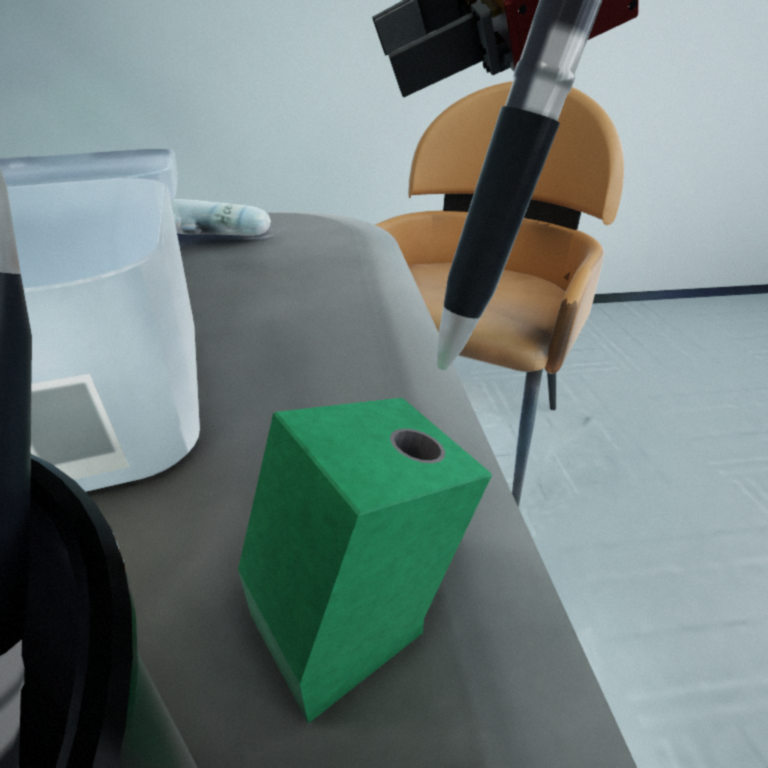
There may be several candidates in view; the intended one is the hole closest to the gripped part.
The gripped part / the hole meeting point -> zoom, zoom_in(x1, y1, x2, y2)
zoom_in(300, 200, 630, 530)
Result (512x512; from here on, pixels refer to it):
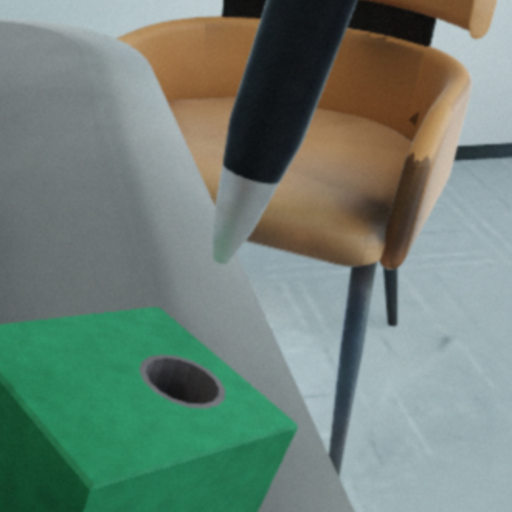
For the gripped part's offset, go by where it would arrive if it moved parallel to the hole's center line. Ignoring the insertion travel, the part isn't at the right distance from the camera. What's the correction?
Bring it closer to the camera.
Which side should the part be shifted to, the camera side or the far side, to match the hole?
The camera side, 3.1 mm.
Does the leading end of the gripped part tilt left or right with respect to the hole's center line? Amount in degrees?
Right, 1 degree
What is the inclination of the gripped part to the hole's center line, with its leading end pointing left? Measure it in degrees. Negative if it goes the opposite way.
-1
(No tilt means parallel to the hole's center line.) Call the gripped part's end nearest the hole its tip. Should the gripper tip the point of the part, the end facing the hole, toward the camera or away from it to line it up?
Toward the camera
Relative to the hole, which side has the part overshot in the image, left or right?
Left
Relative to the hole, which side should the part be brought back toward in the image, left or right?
Right
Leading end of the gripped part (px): (220, 260)
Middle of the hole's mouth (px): (182, 380)
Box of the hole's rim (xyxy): [146, 358, 218, 403]
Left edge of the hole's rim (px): (146, 366)
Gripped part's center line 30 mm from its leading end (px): (291, 56)
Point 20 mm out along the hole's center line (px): (226, 265)
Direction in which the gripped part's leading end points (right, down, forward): [-0.25, 0.86, 0.44]
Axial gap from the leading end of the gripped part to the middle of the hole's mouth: 19.3 mm
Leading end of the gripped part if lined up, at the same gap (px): (224, 270)
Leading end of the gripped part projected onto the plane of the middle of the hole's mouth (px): (179, 368)
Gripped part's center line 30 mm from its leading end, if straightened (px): (297, 57)
